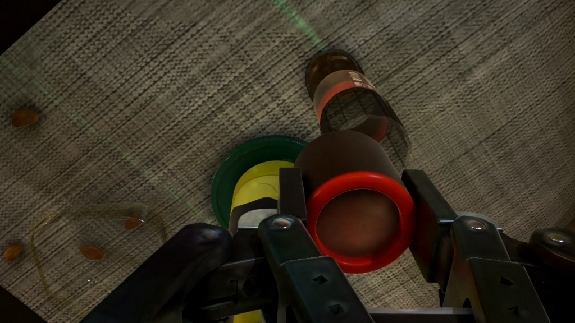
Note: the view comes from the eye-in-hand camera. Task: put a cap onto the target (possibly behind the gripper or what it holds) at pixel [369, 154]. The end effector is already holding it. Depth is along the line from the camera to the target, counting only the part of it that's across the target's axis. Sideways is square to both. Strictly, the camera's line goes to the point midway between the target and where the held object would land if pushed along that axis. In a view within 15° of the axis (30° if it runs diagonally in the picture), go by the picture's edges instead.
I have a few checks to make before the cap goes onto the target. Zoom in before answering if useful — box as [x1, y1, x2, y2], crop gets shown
[250, 60, 470, 280]
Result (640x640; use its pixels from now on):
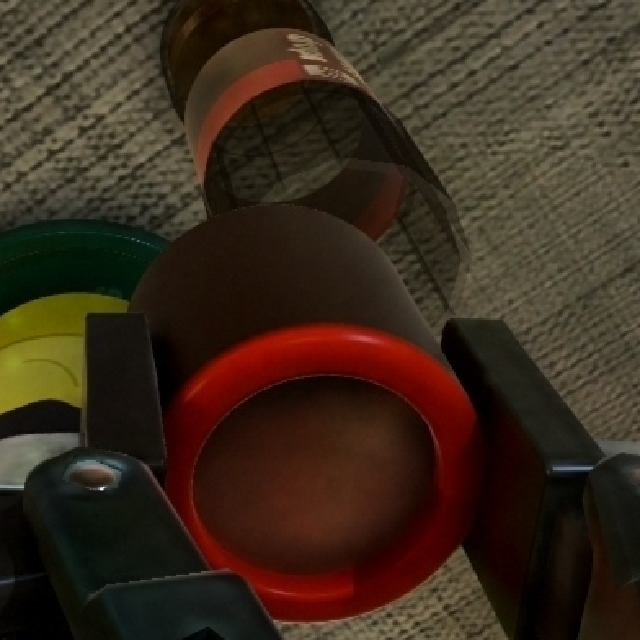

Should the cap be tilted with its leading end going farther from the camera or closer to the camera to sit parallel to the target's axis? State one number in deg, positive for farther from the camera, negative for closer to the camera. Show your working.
If it were straight, the cap would be seen about 29° from end-on
It's seen about 28° from end-on
Its back end leans 29 - 28 = 1° closer to the camera, so its leading end points farther from the camera
=> -1

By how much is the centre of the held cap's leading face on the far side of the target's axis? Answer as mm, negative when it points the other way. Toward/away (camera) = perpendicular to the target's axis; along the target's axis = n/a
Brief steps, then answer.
Leading end at (266, 340), target at (346, 274)
Gap along the axis ≈ 5.2 mm
Pushed straight on, it lands at (261, 322)
Its miss has a component of 17.9 px farther from the camera
Scale that way ≈ 6.57 px/mm
Offset = 17.9 / 6.57 = 2.7 mm
=> 2.7
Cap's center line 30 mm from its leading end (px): (299, 459)
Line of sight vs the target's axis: 27°
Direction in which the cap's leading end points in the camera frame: [-0.02, -0.42, 0.91]
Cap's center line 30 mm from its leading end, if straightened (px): (300, 463)
